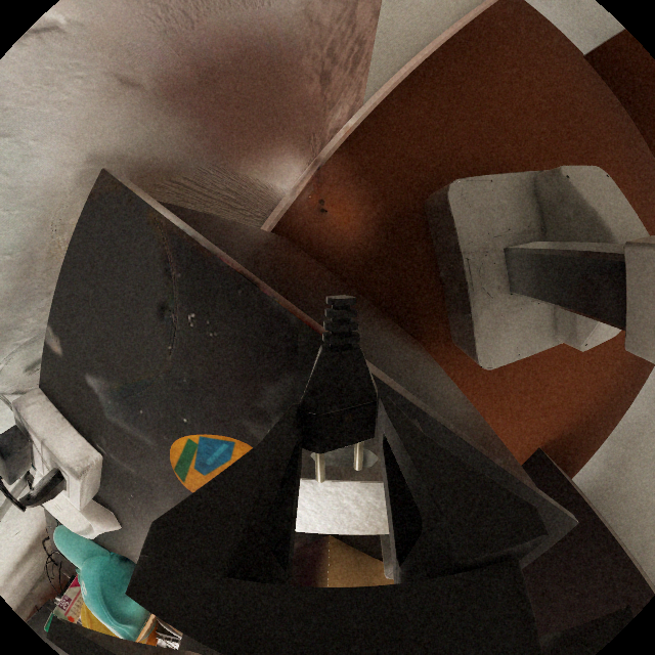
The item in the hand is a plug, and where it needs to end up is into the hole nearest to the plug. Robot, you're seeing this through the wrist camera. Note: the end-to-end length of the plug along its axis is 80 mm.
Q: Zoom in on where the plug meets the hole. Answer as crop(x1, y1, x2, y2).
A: crop(190, 270, 530, 610)
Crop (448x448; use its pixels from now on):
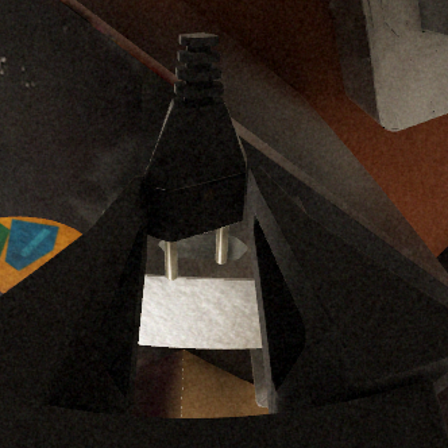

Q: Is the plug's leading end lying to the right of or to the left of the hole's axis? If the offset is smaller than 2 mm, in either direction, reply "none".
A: none

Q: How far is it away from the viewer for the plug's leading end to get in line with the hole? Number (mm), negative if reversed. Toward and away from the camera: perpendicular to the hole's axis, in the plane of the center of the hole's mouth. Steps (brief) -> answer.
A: Leading end at (197, 271), hole at (203, 246)
Gap along the axis ≈ 3.4 mm
Pushed straight in, it lands at (196, 277)
Its miss has a component of 31.7 px toward the viewer
Scale that way ≈ 1.75 px/mm
Offset = 31.7 / 1.75 = 18.1 mm
Answer: 18.1

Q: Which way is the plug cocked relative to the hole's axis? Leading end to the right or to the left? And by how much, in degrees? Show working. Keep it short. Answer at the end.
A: Leading end at (197, 271)
50 mm back along its center line: (198, 140)
If it were straight, that would be at (210, 142)
The difference has a component of 11.9 px to the left
At about 3.49 px/mm, that's 11.9 / 3.49 = 3.4 mm
Its rear end leans asin(3.4 / 50) = 4° that way, so its leading end points to the right
Answer: right, 4°

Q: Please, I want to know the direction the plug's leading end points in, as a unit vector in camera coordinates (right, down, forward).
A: [0.01, 0.97, 0.22]

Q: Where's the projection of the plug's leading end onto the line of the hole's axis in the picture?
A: (204, 240)
